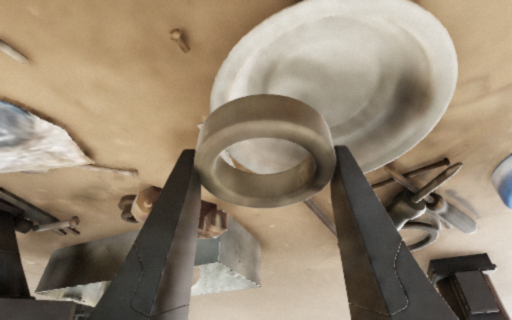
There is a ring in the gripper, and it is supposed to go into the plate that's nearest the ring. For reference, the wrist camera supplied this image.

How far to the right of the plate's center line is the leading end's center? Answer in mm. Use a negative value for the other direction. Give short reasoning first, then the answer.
Leading end at [264, 145], plate at [326, 119]
Gap along the axis ≈ 22.3 mm
Pushed straight in, it lands at [262, 106]
Its miss has a component of 60.9 px left
Scale that way ≈ 2.29 px/mm
Offset = 60.9 / 2.29 = 26.6 mm
Final answer: -26.6
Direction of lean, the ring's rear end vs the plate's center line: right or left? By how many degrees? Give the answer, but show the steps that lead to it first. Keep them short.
Leading end at [264, 145]
10 mm back along its center line: [264, 166]
If it were straight, that would be at [264, 166]
The difference has a component of 0.3 px left
At about 2.77 px/mm, that's 0.3 / 2.77 = 0.1 mm
Its rear end leans asin(0.1 / 10) = 1° that way, so its leading end points right
Final answer: 1 degree left
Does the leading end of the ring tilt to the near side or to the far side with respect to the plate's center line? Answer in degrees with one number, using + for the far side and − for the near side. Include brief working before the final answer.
Leading end at [264, 145]
10 mm back along its center line: [264, 166]
If it were straight, that would be at [264, 166]
The difference has a component of 0.2 px to the near side
At about 1.74 px/mm, that's 0.2 / 1.74 = 0.1 mm
Its rear end leans asin(0.1 / 10) = 1° that way, so its leading end points to the far side
Final answer: +1
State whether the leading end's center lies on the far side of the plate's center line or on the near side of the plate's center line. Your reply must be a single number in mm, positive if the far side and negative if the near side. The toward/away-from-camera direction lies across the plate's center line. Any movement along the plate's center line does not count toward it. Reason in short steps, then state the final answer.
Leading end at [264, 145], plate at [326, 119]
Gap along the axis ≈ 22.3 mm
Pushed straight in, it lands at [262, 106]
Its miss has a component of 23.0 px to the near side
Scale that way ≈ 1.69 px/mm
Offset = 23.0 / 1.69 = 13.6 mm
Final answer: -13.6
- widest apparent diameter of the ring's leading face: 131 px
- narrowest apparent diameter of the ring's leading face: 89 px
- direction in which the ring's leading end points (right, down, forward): [0.00, -0.77, 0.63]
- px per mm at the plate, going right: 2.3
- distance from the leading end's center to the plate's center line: 29.9 mm
